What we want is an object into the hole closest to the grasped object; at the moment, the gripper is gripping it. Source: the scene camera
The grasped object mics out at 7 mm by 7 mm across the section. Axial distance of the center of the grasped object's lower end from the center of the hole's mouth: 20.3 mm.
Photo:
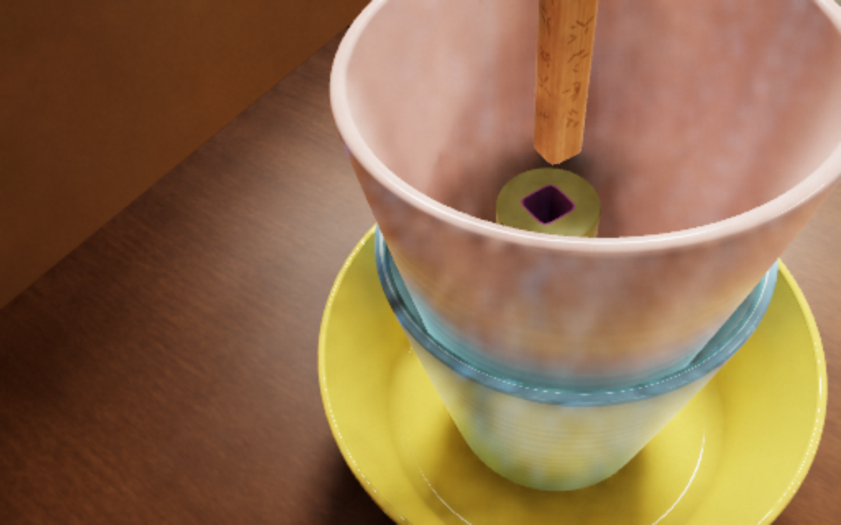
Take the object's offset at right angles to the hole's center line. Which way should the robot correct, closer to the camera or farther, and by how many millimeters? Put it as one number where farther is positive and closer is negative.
+4.7 mm

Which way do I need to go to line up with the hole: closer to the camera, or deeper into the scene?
Deeper into the scene.

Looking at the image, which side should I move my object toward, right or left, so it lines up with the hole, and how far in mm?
Left, 1.0 mm

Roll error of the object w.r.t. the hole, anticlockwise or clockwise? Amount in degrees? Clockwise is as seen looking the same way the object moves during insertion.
clockwise, 5.1 degrees

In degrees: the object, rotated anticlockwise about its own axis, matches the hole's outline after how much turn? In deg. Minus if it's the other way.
5.1
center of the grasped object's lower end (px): (556, 149)
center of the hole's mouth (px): (547, 204)
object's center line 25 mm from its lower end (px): (565, 29)
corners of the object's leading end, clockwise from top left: (530, 146), (562, 132), (583, 153), (551, 168)
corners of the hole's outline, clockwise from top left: (519, 201), (551, 183), (576, 207), (544, 225)
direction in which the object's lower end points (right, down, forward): [0.12, 0.60, 0.79]
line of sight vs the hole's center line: 41.8 degrees
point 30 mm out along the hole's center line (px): (554, 90)
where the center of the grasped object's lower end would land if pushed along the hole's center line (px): (551, 221)
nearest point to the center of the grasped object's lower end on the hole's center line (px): (552, 132)
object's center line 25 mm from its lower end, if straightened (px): (565, 29)
